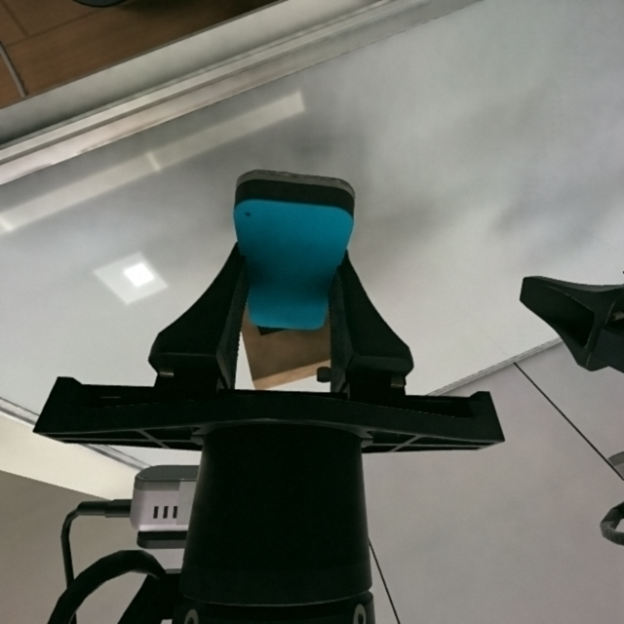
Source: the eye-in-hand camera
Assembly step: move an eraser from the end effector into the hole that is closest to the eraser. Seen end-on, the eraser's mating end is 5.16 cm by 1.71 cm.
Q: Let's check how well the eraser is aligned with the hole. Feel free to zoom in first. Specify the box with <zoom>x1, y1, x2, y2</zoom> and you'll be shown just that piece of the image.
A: <zoom>180, 160, 430, 410</zoom>
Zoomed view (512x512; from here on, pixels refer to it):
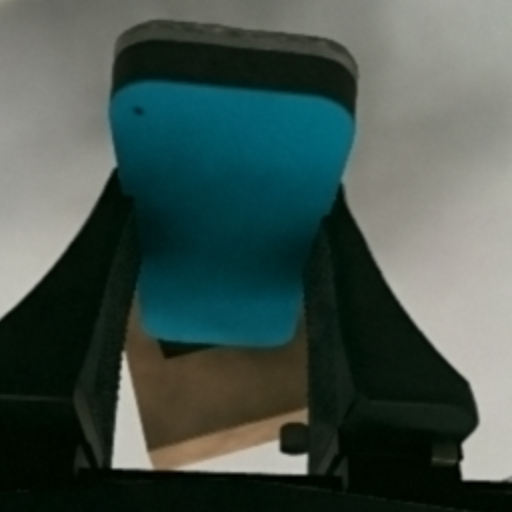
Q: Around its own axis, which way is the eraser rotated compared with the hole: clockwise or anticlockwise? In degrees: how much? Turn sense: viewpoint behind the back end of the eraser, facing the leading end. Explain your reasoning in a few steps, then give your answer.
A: Across its leading end, its midline runs from (165, 319) to (272, 326)
Matched to the hole, that would run from (166, 334) to (269, 311)
So it's rolled about 18° clockwise
Answer: Clockwise, 18°
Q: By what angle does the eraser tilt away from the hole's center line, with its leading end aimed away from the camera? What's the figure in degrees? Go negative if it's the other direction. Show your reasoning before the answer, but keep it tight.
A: If it were straight, the eraser would be seen about 26° from end-on
It's seen about 28° from end-on
Its back end leans 28 - 26 = 2° further from the camera, so its leading end points nearer to the camera
Answer: -2
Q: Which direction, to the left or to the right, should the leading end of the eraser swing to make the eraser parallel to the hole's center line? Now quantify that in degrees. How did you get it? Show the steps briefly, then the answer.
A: Leading end at (219, 322)
50 mm back along its center line: (225, 237)
If it were straight, that would be at (219, 241)
The difference has a component of 5.3 px to the right
At about 3.69 px/mm, that's 5.3 / 3.69 = 1.4 mm
Its back end leans asin(1.4 / 50) = 2° that way, so its leading end points to the left
Answer: Right, 2°
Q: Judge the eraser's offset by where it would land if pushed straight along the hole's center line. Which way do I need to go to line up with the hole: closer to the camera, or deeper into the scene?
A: Deeper into the scene.
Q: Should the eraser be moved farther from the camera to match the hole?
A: Yes
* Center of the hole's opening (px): (226, 318)
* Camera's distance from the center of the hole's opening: 24.3 cm
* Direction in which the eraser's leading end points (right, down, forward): [-0.10, 0.48, 0.87]
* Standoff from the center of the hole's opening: 20.9 mm
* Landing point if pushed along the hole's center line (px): (218, 347)
